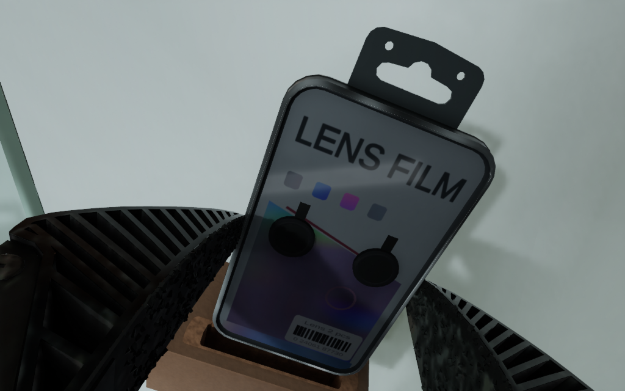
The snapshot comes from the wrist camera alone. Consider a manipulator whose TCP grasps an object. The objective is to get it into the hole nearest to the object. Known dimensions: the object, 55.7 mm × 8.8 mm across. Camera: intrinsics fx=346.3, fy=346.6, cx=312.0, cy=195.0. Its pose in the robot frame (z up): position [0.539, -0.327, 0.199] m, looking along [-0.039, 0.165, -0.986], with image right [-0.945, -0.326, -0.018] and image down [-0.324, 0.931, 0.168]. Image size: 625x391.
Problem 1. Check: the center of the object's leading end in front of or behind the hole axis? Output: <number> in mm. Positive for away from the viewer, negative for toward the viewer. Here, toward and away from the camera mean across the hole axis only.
-2.3
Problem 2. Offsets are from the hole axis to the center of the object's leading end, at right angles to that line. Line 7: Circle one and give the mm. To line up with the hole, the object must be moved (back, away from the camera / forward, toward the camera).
Back, away from the camera, 2.3 mm
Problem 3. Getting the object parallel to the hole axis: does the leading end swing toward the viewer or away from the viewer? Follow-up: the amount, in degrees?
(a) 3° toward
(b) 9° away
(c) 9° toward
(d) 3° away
b
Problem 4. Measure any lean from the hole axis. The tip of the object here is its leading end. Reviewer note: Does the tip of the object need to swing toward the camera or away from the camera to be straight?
The tip needs to swing 9° away from the camera.
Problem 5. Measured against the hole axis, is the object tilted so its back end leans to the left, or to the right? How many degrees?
1° right
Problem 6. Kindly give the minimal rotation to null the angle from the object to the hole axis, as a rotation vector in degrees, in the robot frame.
[-8, 1, 2]
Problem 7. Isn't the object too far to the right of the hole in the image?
Yes
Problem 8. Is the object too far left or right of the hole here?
right
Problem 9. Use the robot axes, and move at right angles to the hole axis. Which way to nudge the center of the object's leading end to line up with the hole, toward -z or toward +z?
-z
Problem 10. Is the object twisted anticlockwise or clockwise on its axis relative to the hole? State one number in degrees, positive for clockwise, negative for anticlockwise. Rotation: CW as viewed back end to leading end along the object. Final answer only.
-1
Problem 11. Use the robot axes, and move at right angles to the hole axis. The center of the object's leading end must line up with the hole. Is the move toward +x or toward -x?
+x
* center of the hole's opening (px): (273, 355)
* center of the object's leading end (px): (283, 348)
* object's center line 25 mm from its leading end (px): (306, 301)
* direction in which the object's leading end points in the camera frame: [-0.35, 0.82, 0.45]
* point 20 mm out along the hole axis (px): (285, 327)
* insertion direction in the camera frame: [-0.29, 0.76, 0.58]
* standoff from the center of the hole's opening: 11.3 mm
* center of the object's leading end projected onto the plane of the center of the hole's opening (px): (276, 363)
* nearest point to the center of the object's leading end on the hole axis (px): (280, 340)
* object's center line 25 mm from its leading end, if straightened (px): (301, 308)
